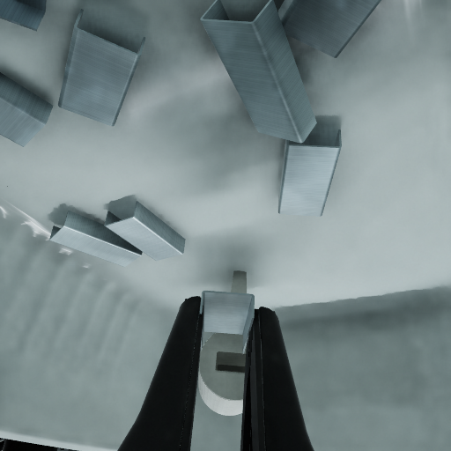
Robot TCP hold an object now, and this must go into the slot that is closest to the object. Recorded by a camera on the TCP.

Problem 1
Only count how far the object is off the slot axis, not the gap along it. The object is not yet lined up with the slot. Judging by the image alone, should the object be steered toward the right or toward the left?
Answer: Toward the right
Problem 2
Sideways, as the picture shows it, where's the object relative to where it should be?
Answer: Too far left
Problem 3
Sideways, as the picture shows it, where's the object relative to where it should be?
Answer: Too far left
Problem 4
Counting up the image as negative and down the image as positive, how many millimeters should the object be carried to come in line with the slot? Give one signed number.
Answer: -1.5 mm
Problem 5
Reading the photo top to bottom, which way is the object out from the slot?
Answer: Toward the bottom
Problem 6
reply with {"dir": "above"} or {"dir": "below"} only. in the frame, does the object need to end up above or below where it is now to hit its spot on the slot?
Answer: {"dir": "above"}
